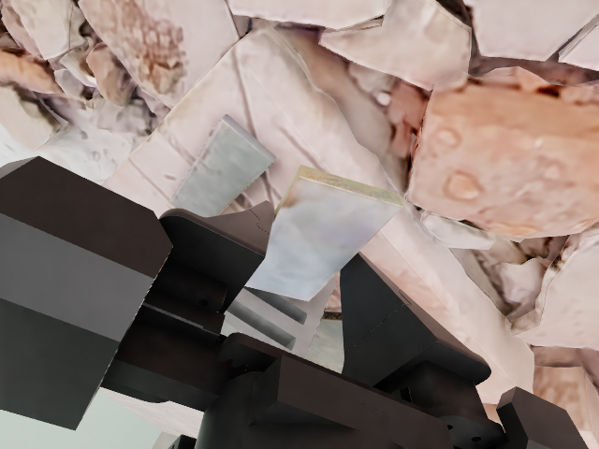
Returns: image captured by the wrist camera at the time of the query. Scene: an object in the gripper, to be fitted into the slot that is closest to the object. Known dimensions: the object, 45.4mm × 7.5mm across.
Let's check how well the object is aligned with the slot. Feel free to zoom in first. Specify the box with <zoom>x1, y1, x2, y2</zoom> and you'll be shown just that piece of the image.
<zoom>180, 150, 400, 370</zoom>
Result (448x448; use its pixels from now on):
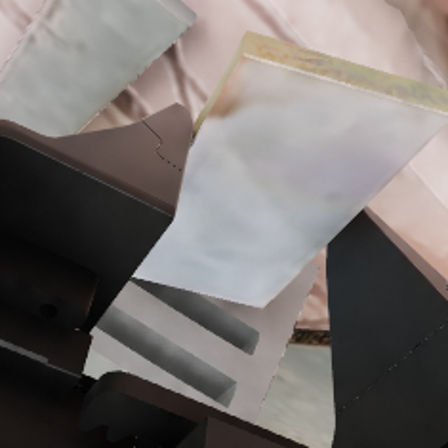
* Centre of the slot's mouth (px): [193, 305]
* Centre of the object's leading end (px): [193, 281]
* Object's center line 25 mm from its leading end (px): [220, 244]
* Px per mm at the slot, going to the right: 3.1
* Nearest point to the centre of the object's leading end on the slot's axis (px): [205, 290]
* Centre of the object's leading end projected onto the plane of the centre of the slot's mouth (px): [181, 297]

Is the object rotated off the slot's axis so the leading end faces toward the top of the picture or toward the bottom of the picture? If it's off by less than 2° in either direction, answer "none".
none

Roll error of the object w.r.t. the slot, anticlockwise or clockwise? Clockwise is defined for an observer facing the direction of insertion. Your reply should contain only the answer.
Anticlockwise

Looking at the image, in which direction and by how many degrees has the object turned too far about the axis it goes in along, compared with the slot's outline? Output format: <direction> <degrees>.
counterclockwise 20.0

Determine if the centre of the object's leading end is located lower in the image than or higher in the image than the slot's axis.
Higher

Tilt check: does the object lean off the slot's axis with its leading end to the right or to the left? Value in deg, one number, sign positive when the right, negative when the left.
+1.2

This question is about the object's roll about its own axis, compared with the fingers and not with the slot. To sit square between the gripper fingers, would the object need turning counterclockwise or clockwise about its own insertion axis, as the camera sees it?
Clockwise
